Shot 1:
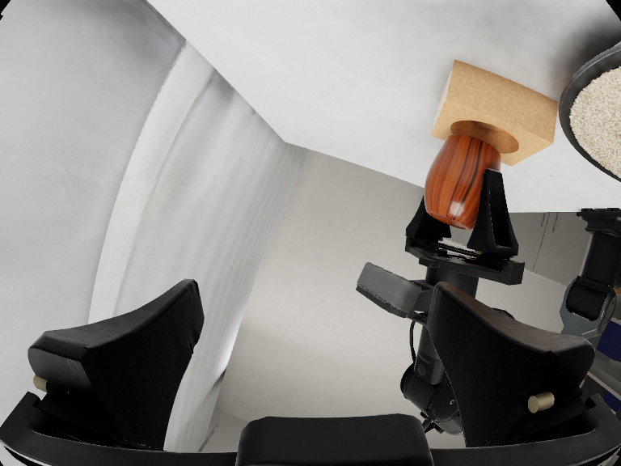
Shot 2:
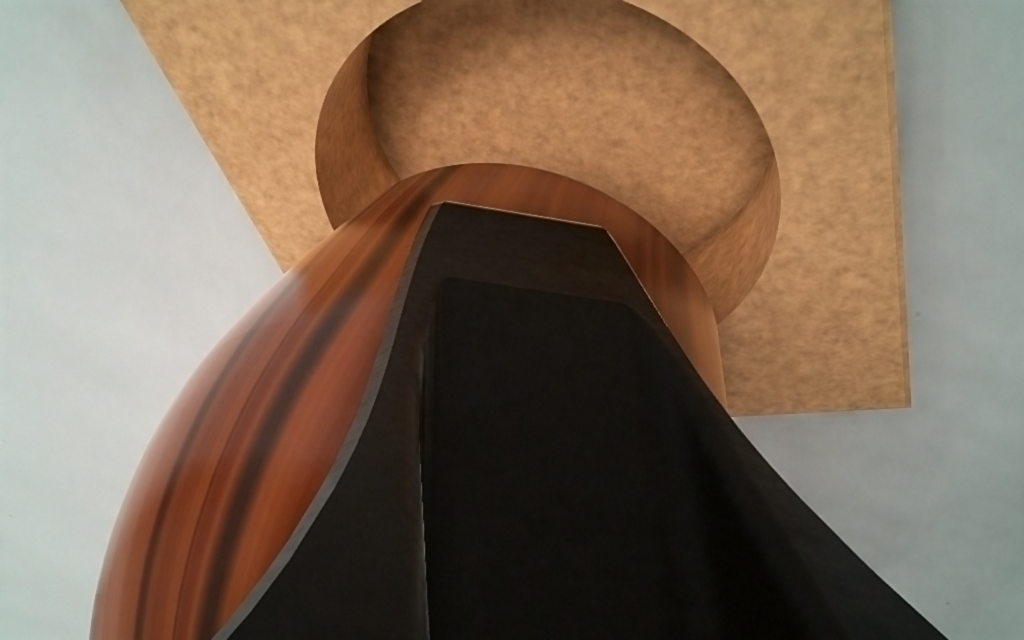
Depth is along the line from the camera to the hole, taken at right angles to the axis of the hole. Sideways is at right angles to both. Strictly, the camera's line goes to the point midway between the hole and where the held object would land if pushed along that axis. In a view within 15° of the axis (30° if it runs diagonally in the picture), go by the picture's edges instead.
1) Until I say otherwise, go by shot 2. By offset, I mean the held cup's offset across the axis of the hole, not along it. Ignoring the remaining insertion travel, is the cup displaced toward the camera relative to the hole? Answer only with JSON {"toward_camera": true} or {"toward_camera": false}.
{"toward_camera": false}
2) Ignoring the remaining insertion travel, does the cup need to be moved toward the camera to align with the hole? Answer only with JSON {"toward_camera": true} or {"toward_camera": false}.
{"toward_camera": true}
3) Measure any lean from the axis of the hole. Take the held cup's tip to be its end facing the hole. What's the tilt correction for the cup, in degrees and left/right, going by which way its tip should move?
5° left
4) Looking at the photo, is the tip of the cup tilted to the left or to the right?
To the right.
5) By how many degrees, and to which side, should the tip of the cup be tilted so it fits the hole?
5° to the left
